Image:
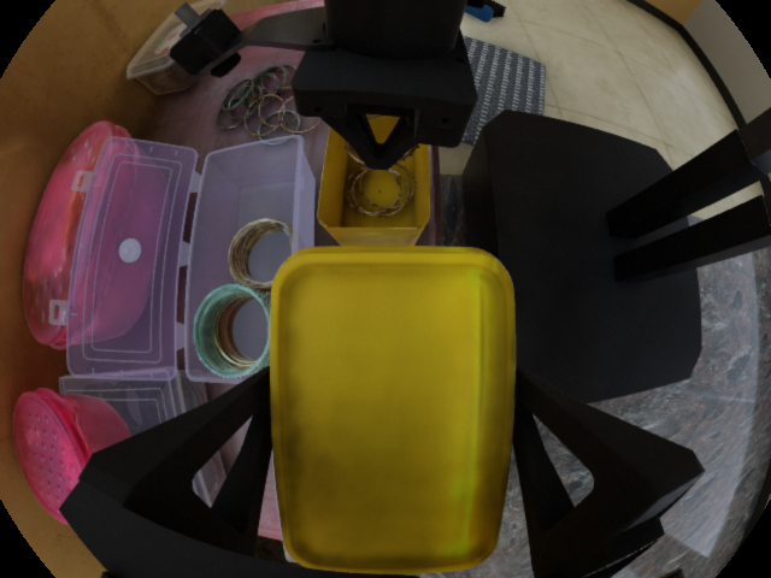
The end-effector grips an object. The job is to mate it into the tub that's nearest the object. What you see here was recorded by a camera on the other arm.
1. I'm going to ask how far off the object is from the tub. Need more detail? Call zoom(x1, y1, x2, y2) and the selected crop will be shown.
zoom(270, 50, 480, 260)
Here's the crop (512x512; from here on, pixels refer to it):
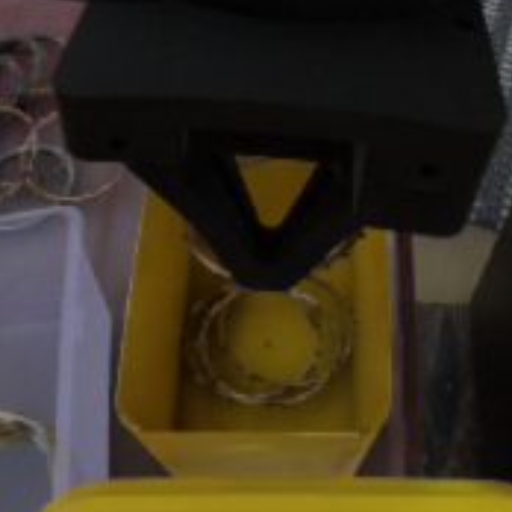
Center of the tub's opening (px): x=259, y=257
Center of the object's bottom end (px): x=276, y=214
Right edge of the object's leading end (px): x=372, y=203
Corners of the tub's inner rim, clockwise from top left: x=158, y=124, x=379, y=126, x=387, y=438, x=116, y=432
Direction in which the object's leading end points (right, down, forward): [0.14, 0.27, 0.95]
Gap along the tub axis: 20.6 mm
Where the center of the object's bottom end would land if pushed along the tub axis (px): x=277, y=251
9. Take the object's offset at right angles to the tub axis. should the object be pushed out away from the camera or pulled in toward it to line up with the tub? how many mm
pulled in toward the camera, 1.8 mm
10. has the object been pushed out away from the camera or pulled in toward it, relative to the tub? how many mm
pushed out away from the camera, 1.8 mm
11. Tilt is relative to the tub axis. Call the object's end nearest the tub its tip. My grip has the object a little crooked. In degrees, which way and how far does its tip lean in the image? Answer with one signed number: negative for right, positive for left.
-7°
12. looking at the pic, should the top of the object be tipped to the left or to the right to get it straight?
right
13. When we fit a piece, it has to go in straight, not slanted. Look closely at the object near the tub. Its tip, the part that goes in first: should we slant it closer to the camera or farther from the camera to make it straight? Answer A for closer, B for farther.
B
